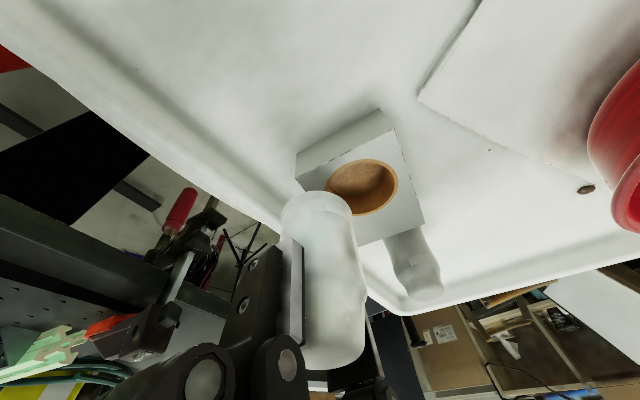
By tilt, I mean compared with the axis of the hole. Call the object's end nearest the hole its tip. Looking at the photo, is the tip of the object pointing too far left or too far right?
It's pointing too far left.
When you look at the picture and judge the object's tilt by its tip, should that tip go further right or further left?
The tip should go further right.
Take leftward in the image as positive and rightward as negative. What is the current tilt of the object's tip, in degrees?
2°
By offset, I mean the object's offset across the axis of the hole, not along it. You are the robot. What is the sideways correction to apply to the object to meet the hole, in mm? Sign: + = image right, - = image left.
+31 mm
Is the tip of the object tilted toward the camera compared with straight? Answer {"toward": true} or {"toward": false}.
{"toward": false}
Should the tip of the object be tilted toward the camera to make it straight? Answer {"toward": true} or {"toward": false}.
{"toward": true}
